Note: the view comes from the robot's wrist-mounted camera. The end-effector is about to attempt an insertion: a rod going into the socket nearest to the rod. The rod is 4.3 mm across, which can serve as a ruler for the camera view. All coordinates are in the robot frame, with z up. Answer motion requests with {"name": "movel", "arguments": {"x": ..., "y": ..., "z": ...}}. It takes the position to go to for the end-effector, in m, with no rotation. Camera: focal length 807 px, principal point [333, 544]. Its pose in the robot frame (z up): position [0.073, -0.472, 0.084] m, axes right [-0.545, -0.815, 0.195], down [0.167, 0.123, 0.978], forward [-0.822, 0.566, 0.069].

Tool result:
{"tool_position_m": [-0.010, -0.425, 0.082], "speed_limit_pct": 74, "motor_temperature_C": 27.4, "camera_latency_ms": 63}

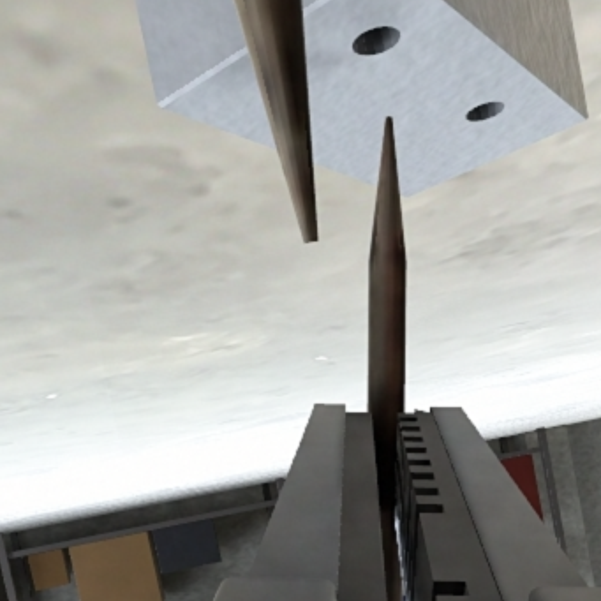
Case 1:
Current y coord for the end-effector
-0.425

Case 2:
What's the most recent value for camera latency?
63 ms

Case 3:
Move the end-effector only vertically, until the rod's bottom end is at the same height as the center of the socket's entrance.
{"name": "movel", "arguments": {"x": -0.010, "y": -0.425, "z": 0.075}}

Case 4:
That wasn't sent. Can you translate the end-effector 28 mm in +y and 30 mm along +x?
{"name": "movel", "arguments": {"x": 0.020, "y": -0.397, "z": 0.082}}
